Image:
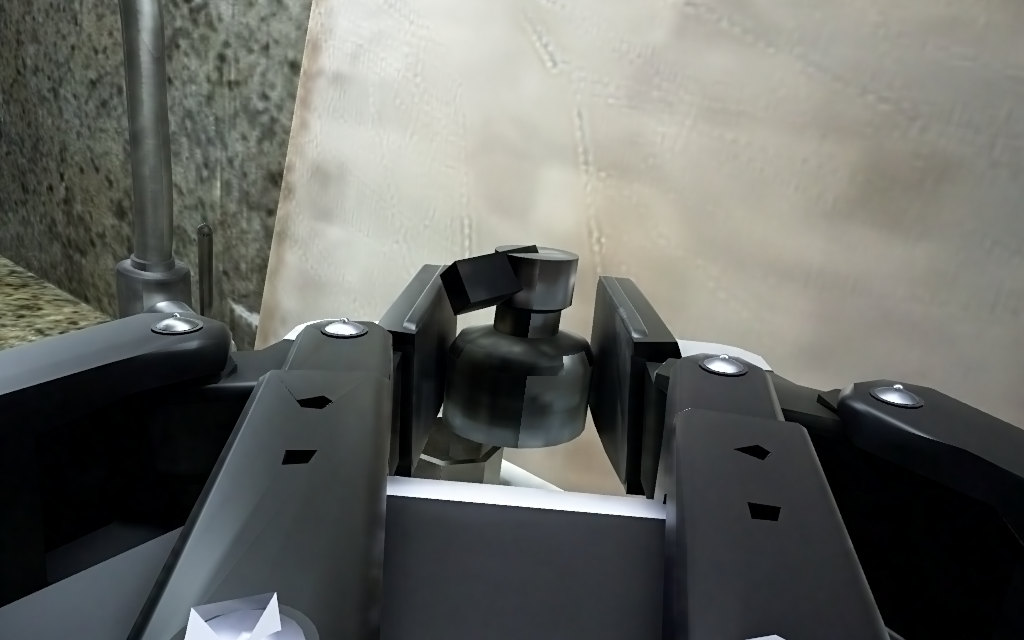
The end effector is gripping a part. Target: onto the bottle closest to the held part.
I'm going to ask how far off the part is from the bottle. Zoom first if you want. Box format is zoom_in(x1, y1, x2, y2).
zoom_in(310, 150, 710, 550)
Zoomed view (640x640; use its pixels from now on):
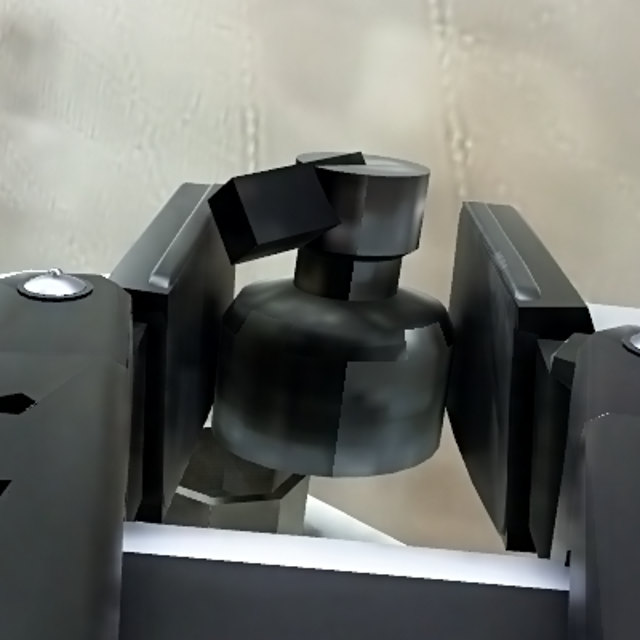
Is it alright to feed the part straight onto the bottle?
Not yet. Swing the part's top 5 degrees nearer to the camera, pivoting on its bottom. Shift the part 11.1 mm to the left. Then guide it straight on.
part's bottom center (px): (326, 434)
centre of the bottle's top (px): (221, 459)
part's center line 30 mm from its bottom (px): (362, 166)
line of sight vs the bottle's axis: 62 degrees
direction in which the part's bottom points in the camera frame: [-0.13, 0.96, 0.24]
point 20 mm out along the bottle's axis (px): (240, 290)
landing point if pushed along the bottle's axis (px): (320, 471)
